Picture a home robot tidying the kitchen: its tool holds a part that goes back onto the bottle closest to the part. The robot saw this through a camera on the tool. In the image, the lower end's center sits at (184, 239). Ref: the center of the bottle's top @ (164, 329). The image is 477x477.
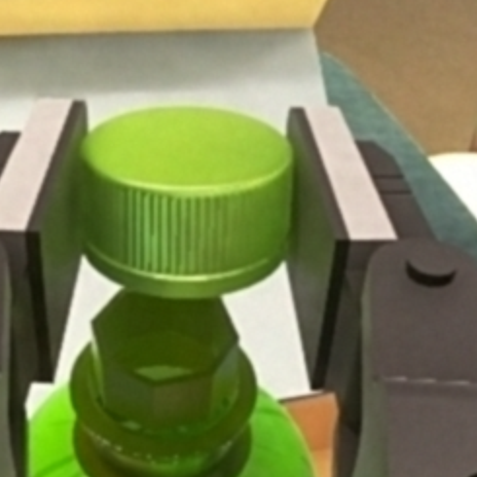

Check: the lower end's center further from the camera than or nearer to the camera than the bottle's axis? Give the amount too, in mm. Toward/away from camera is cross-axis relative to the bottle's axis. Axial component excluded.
Nearer, 1.6 mm
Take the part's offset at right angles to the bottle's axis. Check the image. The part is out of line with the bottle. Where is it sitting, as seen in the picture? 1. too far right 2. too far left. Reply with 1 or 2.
1
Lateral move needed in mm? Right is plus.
-2.6 mm
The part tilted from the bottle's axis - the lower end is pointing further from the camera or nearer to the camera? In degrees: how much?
Nearer, 9.7°
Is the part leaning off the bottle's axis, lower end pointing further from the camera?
No
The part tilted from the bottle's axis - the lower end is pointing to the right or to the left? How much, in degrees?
Right, 0.6°
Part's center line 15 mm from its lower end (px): (186, 146)
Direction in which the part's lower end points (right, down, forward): [-0.02, 0.94, 0.33]
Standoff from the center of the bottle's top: 21.2 mm
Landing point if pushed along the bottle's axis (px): (180, 337)
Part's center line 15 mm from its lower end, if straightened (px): (187, 155)
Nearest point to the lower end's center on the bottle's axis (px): (166, 232)
